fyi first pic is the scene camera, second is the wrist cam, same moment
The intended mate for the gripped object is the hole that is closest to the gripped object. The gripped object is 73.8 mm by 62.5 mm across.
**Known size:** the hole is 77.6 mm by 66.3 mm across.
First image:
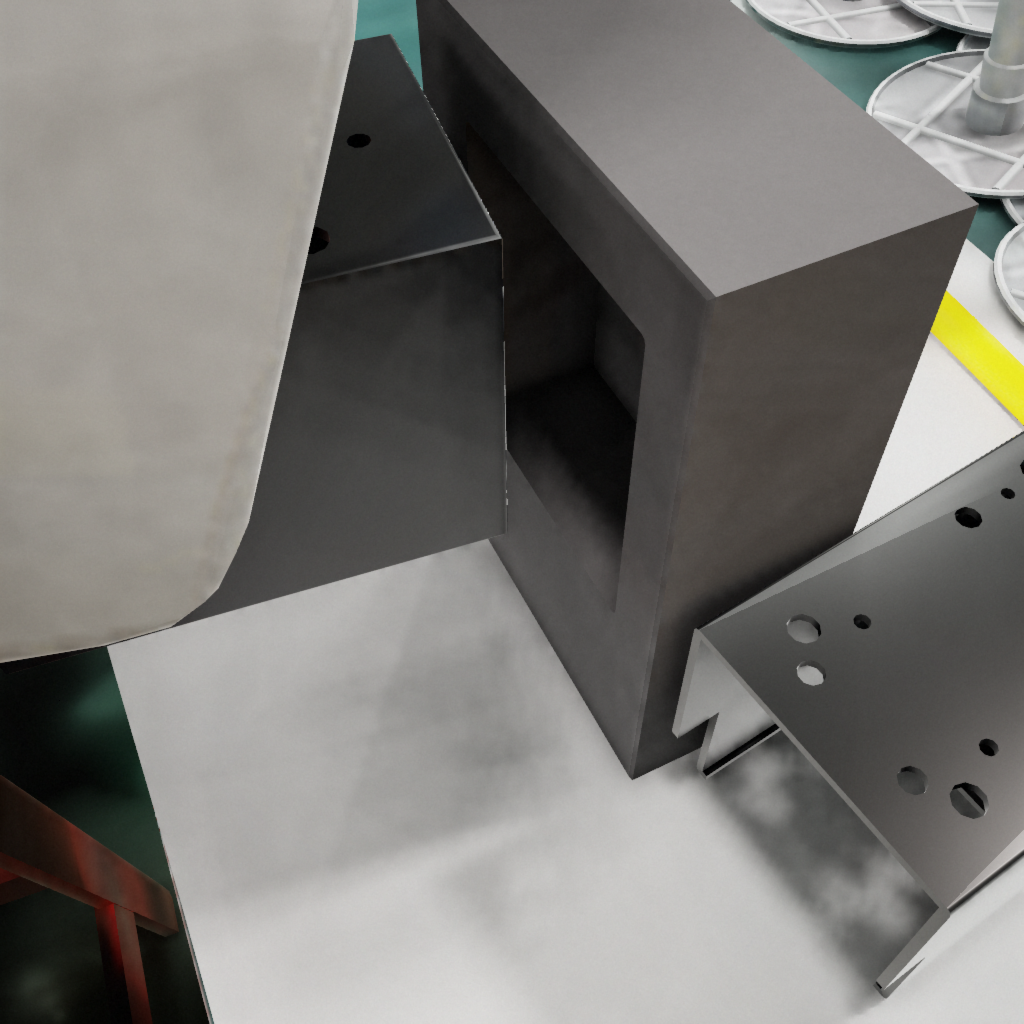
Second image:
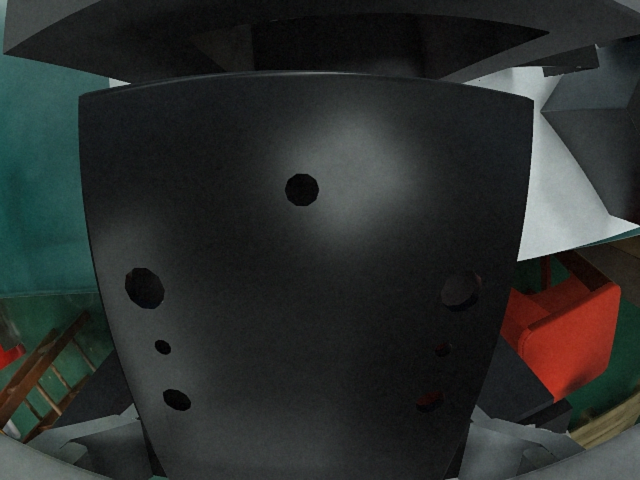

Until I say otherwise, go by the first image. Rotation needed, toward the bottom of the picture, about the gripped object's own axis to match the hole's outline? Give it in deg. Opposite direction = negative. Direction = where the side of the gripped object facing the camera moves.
0
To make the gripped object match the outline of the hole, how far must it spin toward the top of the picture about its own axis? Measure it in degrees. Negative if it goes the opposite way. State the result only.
0
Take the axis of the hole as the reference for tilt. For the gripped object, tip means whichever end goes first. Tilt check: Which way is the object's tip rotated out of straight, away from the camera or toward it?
The tip is rotated 5° toward the camera.
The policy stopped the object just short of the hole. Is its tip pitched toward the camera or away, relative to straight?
Its tip is pitched toward the camera.
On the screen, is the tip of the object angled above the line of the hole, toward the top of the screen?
No
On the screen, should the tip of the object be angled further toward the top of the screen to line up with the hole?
Yes
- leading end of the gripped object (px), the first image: [454, 295]
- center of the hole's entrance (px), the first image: [544, 380]
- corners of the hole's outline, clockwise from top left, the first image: [465, 118], [645, 339], [614, 615], [479, 407]
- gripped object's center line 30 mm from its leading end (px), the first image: [299, 332]
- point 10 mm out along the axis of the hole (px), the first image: [498, 397]
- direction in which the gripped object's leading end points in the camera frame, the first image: [0.94, -0.26, 0.20]
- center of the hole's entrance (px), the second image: [357, 65]
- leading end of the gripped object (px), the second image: [306, 105]
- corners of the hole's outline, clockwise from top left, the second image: [184, 37], [552, 32], [425, 85], [258, 97]
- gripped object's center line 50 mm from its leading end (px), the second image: [305, 309]
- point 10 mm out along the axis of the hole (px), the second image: [361, 100]
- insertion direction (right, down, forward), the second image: [-0.10, -0.95, -0.29]
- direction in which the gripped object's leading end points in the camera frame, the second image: [0.02, -0.96, -0.28]
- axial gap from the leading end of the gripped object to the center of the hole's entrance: 12 mm
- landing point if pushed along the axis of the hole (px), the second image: [301, 55]
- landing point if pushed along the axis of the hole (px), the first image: [510, 277]
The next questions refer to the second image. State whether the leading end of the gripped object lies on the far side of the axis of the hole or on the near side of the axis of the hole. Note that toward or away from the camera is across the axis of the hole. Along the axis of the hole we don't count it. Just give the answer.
near side
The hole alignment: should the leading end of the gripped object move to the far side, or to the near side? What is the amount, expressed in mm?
far side, 16 mm
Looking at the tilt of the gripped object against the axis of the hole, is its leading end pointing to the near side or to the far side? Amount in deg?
far side, 1°
